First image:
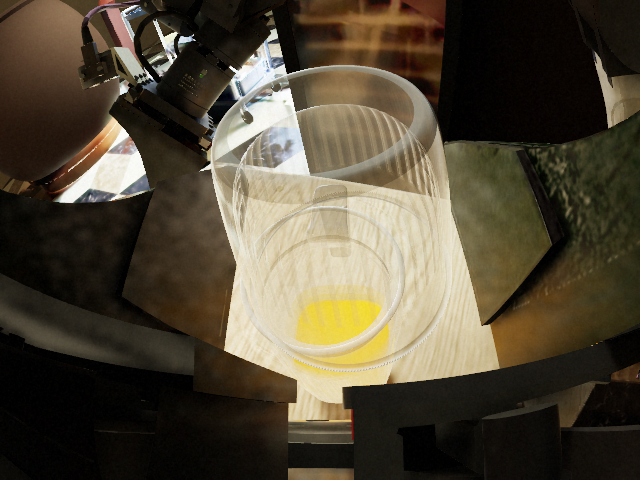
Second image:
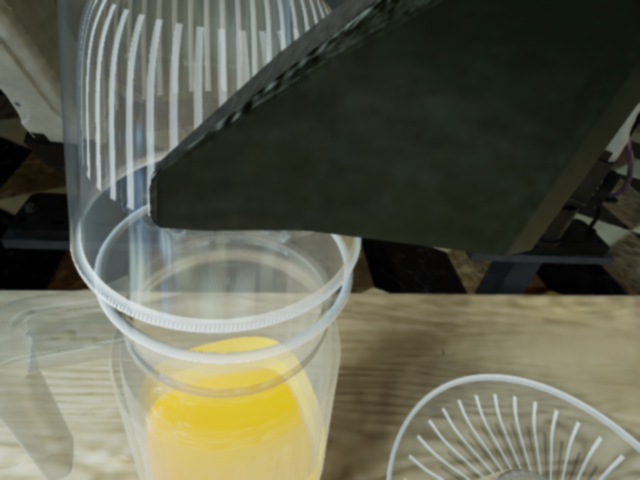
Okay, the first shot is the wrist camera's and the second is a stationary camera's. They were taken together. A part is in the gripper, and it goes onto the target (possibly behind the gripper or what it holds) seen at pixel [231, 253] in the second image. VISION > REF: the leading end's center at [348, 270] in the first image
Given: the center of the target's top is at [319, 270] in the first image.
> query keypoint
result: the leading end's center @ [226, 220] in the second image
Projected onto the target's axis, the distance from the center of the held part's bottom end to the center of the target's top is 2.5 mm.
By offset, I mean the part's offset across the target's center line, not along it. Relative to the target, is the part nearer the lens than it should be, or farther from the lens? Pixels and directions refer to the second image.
Farther

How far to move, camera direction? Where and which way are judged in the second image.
13.0 mm toward the camera.

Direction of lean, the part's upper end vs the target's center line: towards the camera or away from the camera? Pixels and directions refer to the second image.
Towards

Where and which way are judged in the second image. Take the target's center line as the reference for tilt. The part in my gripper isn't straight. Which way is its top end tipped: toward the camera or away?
Toward the camera.
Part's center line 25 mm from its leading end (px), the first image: [342, 236]
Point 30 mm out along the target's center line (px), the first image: [308, 232]
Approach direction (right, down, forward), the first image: [0.14, 0.55, 0.82]
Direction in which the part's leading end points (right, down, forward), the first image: [0.17, 0.57, 0.81]
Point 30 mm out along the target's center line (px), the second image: [232, 167]
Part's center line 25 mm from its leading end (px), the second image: [224, 152]
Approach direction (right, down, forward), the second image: [-0.14, 0.76, 0.63]
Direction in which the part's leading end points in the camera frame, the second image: [-0.13, 0.74, 0.66]
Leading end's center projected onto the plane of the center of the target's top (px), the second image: [226, 226]
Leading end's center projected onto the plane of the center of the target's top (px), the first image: [349, 272]
